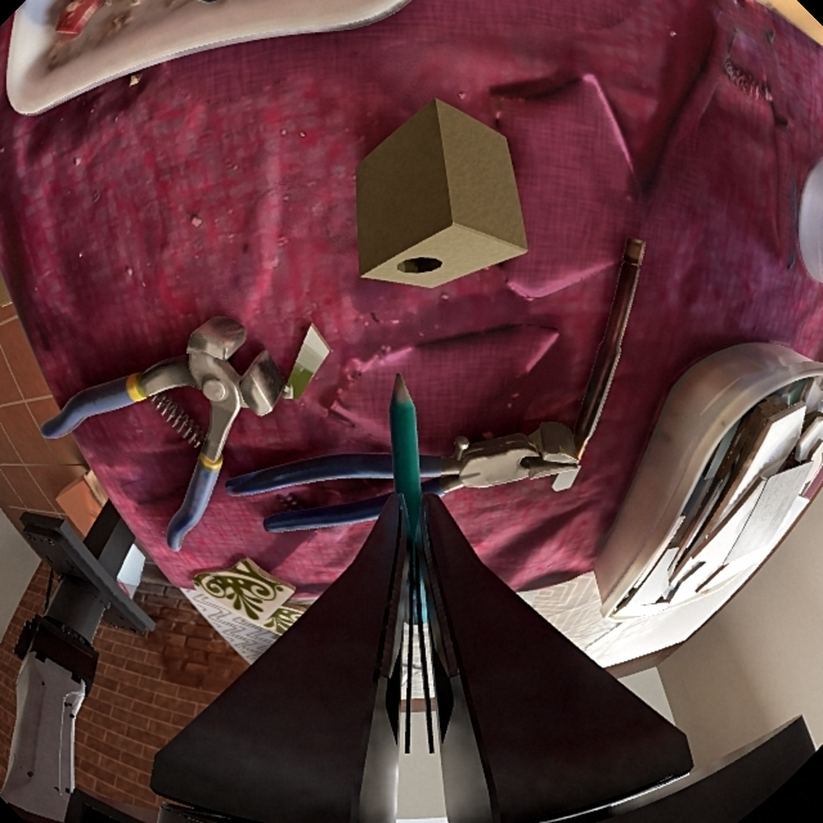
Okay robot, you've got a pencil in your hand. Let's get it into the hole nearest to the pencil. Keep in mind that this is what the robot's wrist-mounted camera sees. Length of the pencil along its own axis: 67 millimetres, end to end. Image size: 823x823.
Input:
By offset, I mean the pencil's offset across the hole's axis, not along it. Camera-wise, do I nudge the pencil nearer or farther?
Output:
nearer
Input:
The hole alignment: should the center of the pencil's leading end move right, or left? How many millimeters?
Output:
7.6 mm right
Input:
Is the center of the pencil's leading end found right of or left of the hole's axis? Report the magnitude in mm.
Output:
7.6 mm left
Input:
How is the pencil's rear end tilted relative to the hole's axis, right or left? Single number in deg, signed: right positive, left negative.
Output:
0
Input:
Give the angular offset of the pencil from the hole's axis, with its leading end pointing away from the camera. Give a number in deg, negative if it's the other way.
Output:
+4
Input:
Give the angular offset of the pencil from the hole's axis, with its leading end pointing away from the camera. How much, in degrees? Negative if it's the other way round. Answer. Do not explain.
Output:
+4
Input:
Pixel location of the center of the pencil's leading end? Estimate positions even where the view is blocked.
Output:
[398, 373]
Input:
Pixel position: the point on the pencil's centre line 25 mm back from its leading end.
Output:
[404, 470]
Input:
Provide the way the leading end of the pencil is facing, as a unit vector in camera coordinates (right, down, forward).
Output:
[-0.07, -1.00, 0.05]
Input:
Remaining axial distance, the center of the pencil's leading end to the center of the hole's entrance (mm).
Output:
28.2 mm
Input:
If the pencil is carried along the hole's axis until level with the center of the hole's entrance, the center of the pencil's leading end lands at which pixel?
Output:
[391, 270]
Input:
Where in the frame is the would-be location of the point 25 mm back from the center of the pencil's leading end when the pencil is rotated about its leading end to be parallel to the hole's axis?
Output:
[405, 469]
